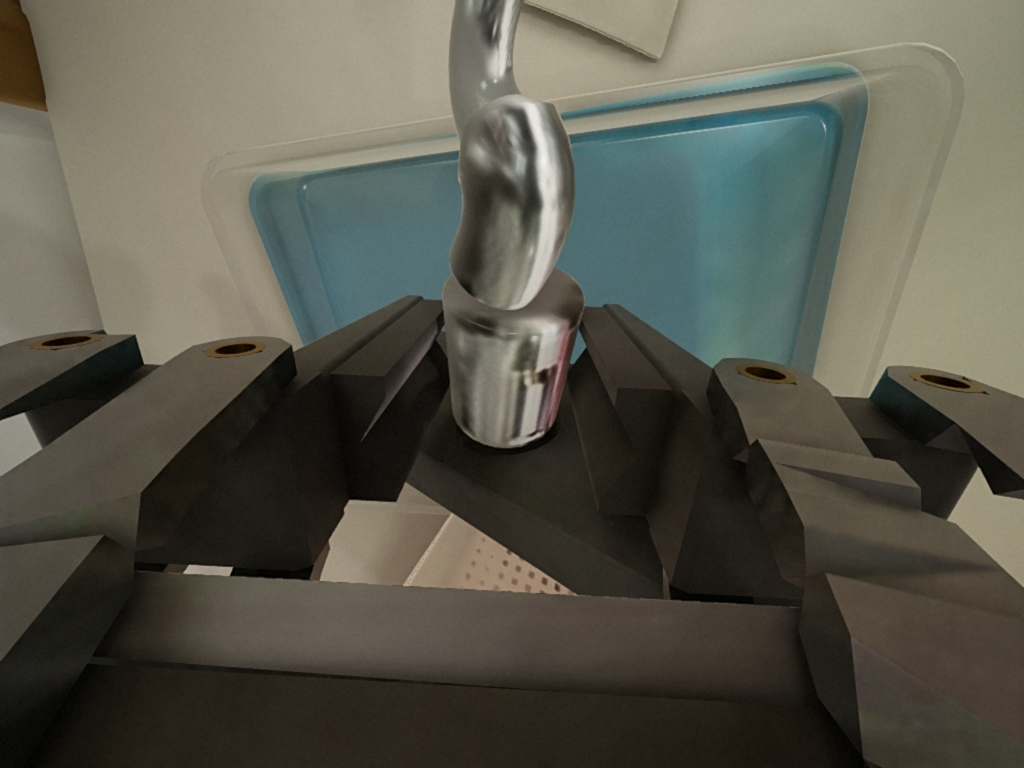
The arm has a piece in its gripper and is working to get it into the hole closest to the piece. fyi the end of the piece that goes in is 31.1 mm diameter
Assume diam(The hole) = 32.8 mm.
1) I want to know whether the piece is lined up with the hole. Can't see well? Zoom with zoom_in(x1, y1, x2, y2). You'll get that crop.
zoom_in(140, 0, 760, 620)
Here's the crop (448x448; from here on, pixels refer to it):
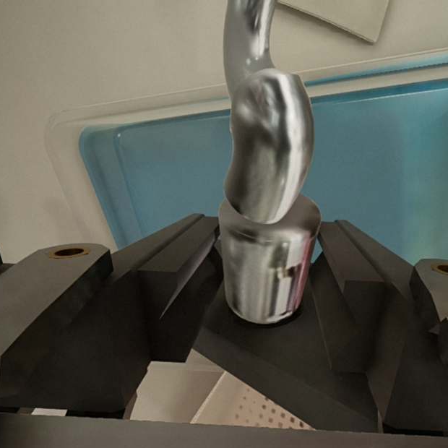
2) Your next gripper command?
Tilt the piece's rear end 6° to the left and 20° away from the viewer, pivoting on its leading end. Then push it straight in.
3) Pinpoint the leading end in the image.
[263, 293]
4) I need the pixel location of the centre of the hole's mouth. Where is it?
[265, 305]
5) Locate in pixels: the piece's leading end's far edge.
[262, 267]
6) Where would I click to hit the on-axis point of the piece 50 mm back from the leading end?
[273, 179]
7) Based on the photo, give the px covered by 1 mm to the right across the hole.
2.4
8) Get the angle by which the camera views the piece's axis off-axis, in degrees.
41°
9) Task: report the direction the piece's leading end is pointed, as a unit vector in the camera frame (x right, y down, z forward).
[-0.07, 0.69, 0.72]
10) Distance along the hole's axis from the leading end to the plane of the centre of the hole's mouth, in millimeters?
5.8 mm
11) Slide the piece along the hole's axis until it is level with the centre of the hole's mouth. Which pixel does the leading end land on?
[264, 305]
